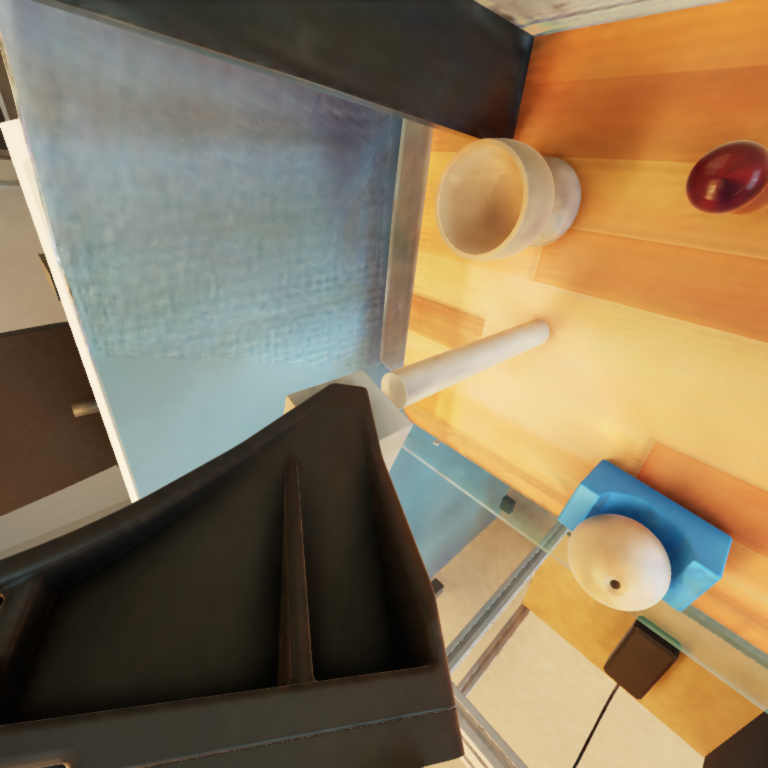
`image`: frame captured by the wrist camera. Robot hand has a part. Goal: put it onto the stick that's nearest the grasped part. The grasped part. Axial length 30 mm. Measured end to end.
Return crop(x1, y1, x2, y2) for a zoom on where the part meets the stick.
crop(280, 310, 460, 490)
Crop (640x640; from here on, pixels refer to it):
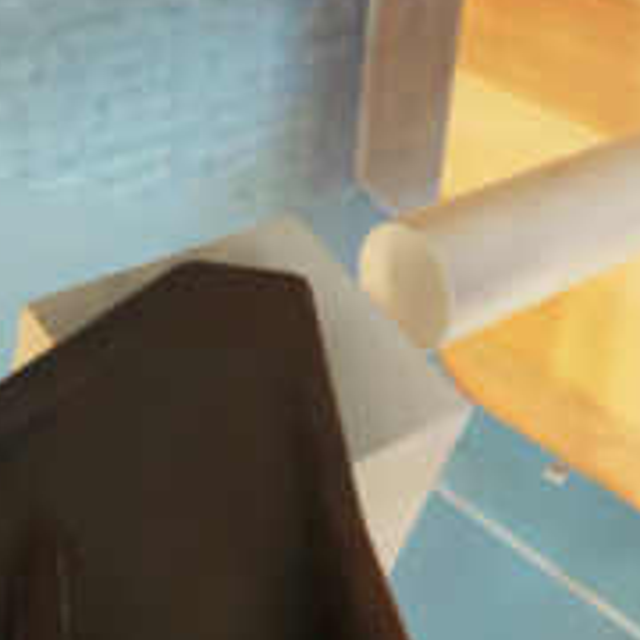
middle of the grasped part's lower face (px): [341, 400]
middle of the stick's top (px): [403, 288]
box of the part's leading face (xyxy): [233, 210, 476, 581]
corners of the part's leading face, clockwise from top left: [294, 210], [476, 405], [386, 581], [233, 395]
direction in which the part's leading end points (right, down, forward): [0.74, -0.28, 0.62]
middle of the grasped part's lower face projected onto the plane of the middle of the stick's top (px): [444, 352]

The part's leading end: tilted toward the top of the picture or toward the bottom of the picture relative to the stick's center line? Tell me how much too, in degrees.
1 degree down

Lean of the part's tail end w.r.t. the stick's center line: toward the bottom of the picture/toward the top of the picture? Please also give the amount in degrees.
1 degree up

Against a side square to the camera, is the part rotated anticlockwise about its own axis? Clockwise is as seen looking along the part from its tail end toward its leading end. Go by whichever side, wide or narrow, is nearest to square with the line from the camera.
yes

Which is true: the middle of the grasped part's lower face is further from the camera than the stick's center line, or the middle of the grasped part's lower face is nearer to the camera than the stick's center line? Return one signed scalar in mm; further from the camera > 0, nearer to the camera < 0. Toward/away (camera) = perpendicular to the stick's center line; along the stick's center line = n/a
-2.0

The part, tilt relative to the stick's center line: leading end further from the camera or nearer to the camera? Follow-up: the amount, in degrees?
0 degrees

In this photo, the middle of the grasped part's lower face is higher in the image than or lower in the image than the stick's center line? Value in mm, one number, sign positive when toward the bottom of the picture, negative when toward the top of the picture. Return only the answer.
8.1

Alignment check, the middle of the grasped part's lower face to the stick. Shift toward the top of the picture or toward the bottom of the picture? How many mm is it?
8.1 mm up
